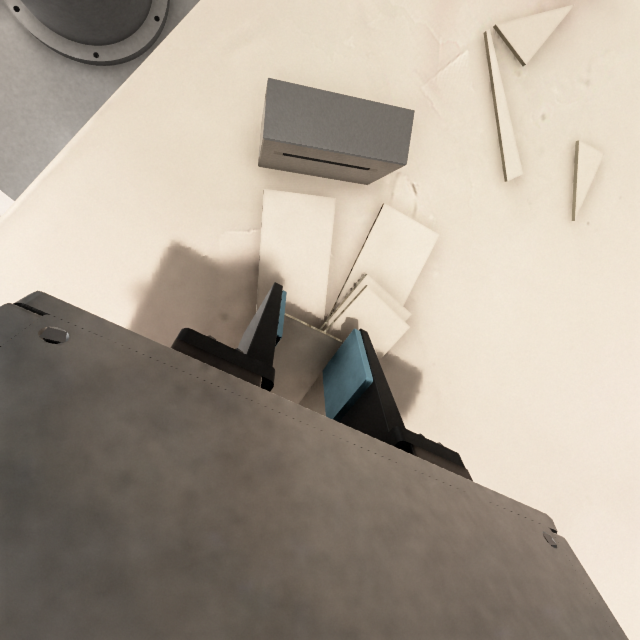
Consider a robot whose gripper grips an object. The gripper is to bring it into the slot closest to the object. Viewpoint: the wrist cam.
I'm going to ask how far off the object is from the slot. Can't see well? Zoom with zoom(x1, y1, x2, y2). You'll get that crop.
zoom(160, 110, 550, 500)
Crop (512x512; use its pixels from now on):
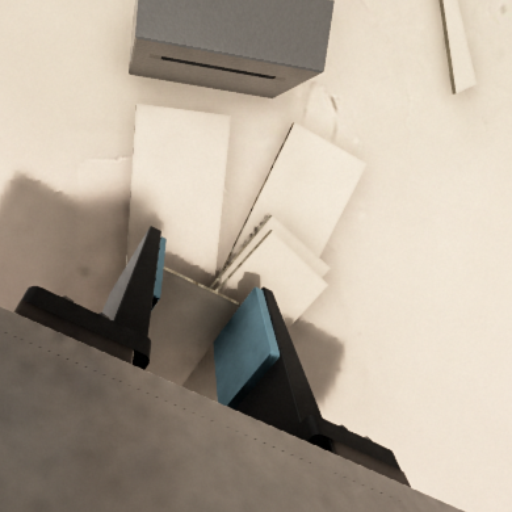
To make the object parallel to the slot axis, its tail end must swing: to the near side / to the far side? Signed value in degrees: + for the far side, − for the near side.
-12
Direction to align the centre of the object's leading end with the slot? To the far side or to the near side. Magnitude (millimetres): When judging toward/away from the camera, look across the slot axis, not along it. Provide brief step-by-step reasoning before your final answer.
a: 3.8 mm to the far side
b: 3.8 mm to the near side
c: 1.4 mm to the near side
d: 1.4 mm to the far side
Leading end at [199, 284], slot at [219, 68]
Gap along the axis ≈ 71.3 mm
Pushed straight in, it lands at [223, 71]
Its miss has a component of 3.1 px to the far side
Scale that way ≈ 0.81 px/mm
Offset = 3.1 / 0.81 = 3.8 mm
=> b
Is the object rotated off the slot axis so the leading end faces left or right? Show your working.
Leading end at [199, 284]
30 mm back along its center line: [156, 347]
If it were straight, that would be at [190, 365]
The difference has a component of 36.2 px left
At about 2.73 px/mm, that's 36.2 / 2.73 = 13.3 mm
Its tail end leans asin(13.3 / 30) = 26° that way, so its leading end points right
=> right
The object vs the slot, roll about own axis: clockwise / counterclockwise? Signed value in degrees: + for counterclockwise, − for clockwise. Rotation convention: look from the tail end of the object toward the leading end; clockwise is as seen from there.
-5
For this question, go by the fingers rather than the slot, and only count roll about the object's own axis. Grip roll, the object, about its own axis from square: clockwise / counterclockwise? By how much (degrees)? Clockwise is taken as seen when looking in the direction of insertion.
clockwise, 7 deg
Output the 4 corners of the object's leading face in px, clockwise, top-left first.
[154, 261], [239, 302], [240, 305], [155, 264]
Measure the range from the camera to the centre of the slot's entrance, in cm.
16.5 cm
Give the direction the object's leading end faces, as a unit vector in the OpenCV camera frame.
[0.54, -0.78, -0.31]
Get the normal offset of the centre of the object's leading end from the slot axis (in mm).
4.1 mm
